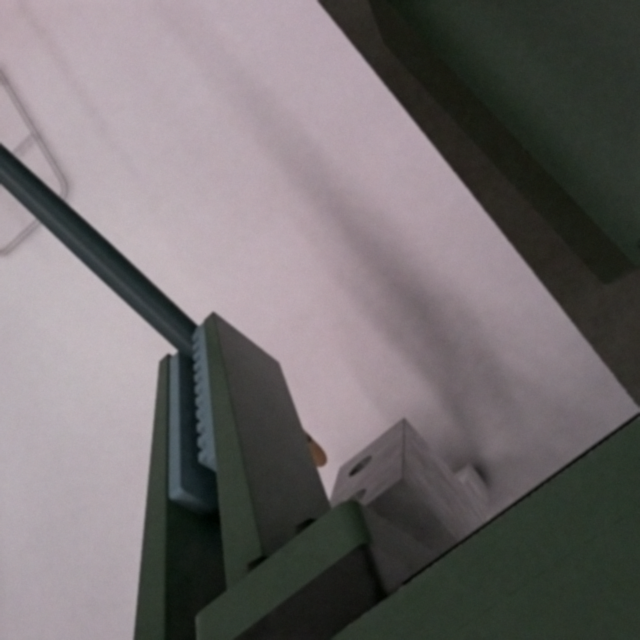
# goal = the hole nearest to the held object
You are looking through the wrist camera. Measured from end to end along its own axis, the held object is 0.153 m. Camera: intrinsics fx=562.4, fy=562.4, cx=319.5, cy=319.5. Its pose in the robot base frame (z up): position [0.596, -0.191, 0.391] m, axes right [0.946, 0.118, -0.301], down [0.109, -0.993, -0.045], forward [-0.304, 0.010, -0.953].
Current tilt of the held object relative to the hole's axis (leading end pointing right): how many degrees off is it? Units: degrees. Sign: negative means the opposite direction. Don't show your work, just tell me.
5

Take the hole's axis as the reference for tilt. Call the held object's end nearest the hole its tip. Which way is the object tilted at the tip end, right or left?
Right

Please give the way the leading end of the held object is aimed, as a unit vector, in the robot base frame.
[0.63, -0.61, -0.48]

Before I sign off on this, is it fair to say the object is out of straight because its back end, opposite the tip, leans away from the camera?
No

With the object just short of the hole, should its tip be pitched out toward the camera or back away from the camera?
Out toward the camera

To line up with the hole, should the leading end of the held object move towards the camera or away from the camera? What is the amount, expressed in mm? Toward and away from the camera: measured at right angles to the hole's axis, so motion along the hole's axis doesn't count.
0 mm

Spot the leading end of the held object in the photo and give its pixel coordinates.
[324, 465]

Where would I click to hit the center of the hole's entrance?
[352, 501]

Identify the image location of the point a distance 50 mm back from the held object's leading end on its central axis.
[189, 339]

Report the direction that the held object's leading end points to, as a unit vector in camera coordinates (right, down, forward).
[0.67, 0.69, 0.26]

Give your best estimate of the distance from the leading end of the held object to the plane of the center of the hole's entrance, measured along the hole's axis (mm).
12 mm

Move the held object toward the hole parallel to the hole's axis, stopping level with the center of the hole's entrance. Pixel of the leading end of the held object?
[354, 499]

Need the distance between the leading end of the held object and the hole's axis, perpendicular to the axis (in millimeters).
1 mm
